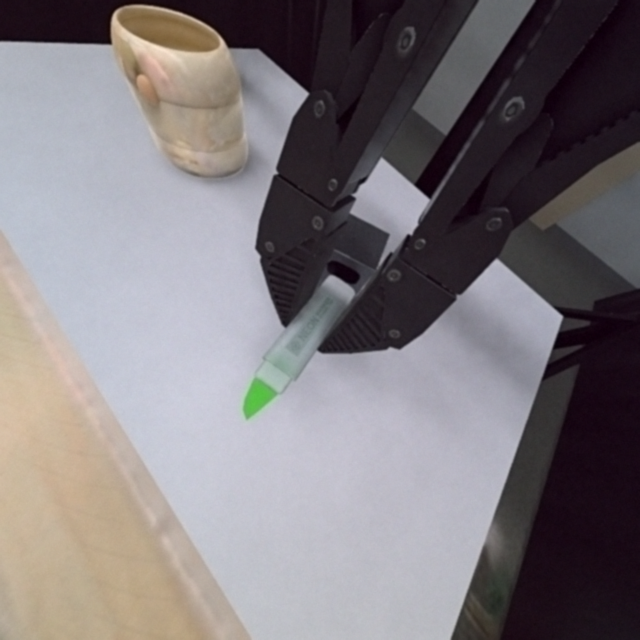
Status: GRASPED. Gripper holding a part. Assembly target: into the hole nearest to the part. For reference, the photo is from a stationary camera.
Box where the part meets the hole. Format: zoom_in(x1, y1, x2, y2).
zoom_in(190, 210, 400, 420)
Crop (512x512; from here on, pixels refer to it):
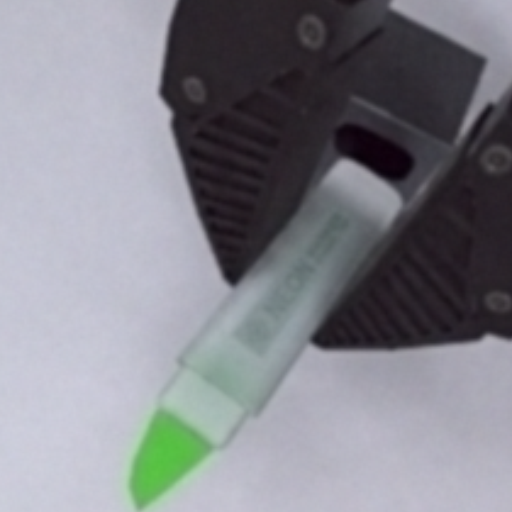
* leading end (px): (369, 185)
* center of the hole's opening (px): (373, 153)
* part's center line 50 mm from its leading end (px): (275, 310)
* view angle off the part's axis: 54°
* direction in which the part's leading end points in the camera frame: [0.54, -0.73, 0.41]
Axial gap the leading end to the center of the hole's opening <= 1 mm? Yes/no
no
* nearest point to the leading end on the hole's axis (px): (365, 169)
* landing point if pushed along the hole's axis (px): (376, 169)
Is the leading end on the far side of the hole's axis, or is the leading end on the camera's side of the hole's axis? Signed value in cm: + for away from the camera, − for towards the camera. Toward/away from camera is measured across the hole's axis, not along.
0.59
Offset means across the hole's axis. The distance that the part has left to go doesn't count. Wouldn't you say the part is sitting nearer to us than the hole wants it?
No
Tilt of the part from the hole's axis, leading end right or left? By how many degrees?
right, 9°
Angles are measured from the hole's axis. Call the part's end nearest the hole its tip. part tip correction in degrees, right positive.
-9
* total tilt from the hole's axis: 9°
